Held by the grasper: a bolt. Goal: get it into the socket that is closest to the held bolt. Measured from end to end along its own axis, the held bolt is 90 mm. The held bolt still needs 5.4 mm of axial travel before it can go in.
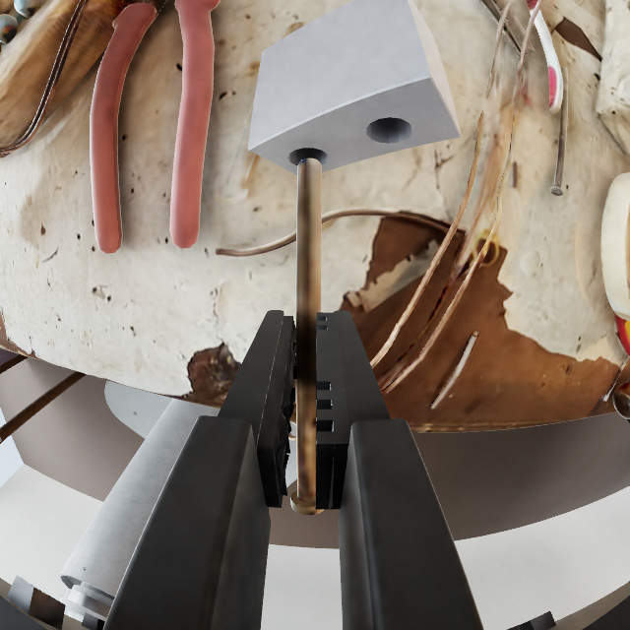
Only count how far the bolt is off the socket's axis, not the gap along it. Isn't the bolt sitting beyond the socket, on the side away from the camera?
No

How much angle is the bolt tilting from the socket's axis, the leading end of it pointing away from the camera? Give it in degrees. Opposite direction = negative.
-5
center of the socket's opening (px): (308, 158)
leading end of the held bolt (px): (309, 161)
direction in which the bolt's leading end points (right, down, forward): [0.01, -1.00, -0.06]
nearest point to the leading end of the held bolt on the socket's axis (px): (307, 175)
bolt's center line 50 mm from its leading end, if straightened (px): (305, 376)
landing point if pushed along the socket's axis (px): (310, 143)
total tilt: 5°
